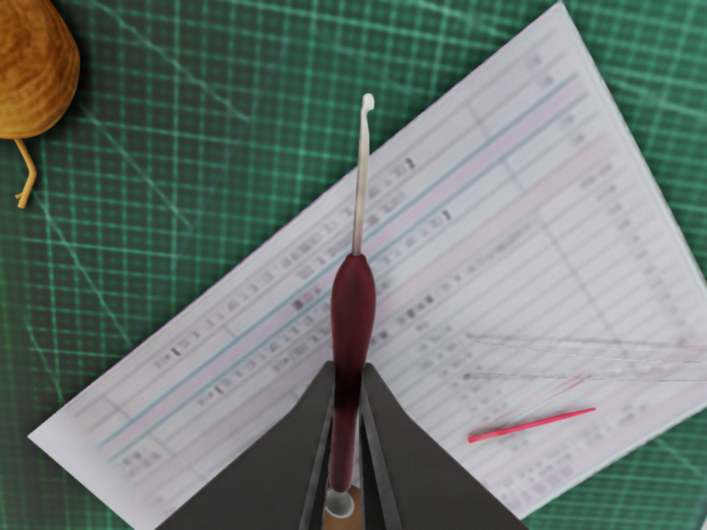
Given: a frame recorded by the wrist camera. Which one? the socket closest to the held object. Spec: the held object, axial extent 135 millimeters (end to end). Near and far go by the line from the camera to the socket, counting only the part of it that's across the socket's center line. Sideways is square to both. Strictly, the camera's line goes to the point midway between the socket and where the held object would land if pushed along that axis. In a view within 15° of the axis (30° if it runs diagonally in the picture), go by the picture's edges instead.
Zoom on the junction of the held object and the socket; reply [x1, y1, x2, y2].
[290, 430, 390, 530]
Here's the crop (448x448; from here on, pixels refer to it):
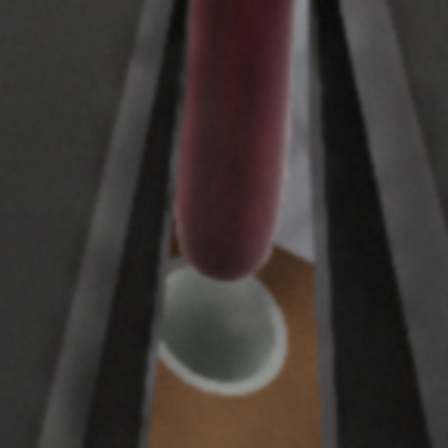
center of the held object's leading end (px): (224, 258)
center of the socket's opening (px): (215, 322)
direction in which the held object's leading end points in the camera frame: [-0.06, 0.86, 0.50]
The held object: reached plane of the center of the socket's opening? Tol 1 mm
yes
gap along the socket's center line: 1 mm
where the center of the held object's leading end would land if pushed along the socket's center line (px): (220, 263)
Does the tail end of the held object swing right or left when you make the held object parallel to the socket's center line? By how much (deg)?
16° right
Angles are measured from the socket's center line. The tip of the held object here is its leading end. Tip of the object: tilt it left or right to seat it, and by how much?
Left by 16°
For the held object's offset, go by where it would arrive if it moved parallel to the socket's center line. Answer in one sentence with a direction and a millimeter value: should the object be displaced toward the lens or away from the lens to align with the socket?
It should be displaced 4 mm toward the lens.
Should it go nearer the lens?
Yes
